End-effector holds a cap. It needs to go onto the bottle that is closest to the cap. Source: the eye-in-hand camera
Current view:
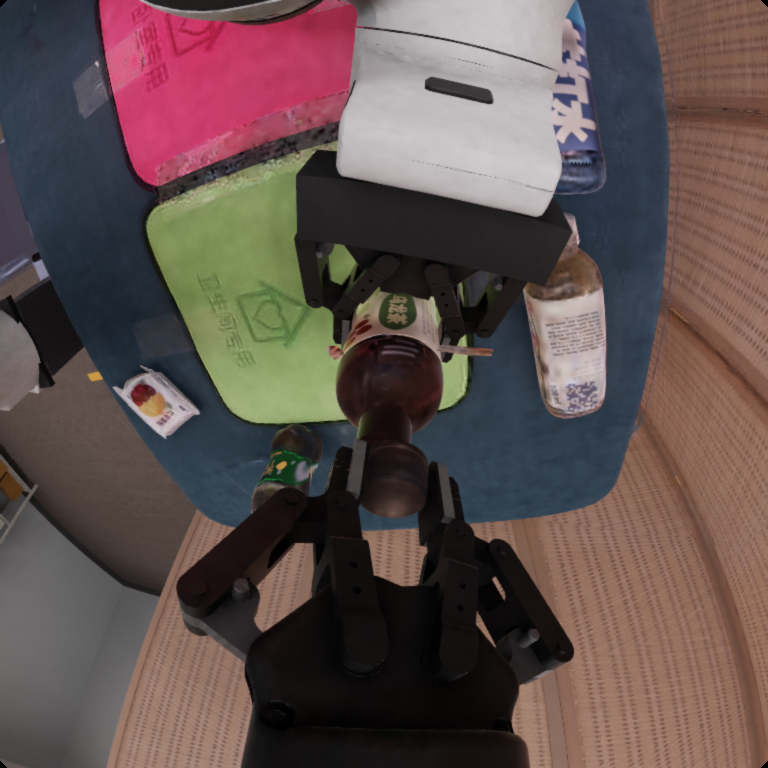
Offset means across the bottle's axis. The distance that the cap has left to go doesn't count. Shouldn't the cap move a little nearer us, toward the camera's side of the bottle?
Yes
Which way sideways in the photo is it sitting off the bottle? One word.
right
